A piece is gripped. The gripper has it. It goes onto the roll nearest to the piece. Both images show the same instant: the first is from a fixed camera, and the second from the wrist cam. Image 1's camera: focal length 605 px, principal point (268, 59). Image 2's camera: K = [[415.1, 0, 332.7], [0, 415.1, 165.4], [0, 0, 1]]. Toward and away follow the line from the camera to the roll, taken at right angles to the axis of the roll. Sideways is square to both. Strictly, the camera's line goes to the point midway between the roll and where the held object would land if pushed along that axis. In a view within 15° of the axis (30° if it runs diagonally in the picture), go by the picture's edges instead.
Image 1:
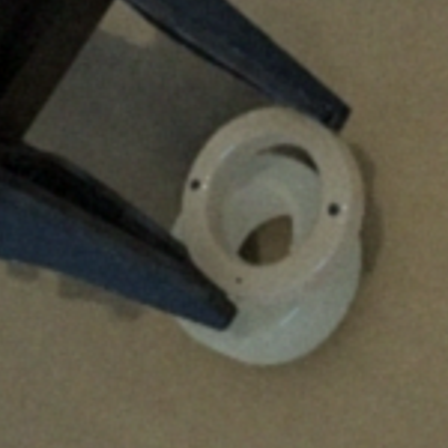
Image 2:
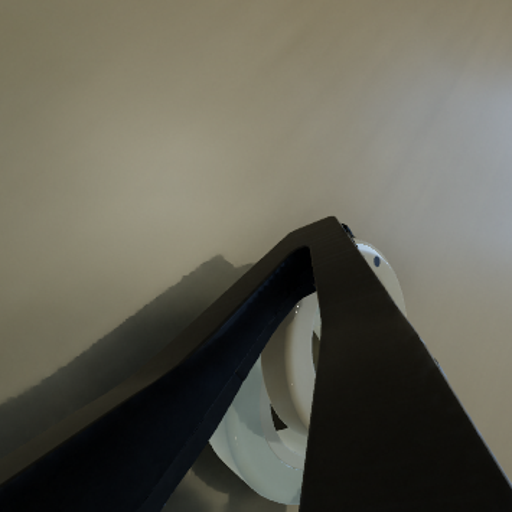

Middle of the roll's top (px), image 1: (240, 239)
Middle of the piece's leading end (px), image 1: (277, 205)
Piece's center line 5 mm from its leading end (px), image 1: (266, 199)
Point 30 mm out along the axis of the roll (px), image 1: (158, 179)
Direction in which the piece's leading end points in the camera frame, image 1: [0.46, 0.41, 0.79]
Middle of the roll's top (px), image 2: (322, 387)
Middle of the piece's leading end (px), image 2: (328, 331)
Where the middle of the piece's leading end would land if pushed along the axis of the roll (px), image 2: (314, 329)
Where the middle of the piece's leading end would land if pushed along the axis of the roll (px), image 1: (289, 215)
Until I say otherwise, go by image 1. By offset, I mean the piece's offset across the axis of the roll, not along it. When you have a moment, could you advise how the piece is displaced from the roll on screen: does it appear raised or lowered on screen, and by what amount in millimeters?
Raised, 10.5 mm
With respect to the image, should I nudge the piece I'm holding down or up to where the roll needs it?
down
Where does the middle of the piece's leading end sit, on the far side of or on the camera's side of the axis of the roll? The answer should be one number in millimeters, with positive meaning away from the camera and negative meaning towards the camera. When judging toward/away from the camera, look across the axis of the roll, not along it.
-6.7
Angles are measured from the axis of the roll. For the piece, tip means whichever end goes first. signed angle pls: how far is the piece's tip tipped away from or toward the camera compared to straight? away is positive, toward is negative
+9°
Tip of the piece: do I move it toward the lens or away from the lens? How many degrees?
Toward the lens, 9°
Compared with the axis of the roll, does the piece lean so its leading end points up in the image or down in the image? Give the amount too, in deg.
8 degrees up
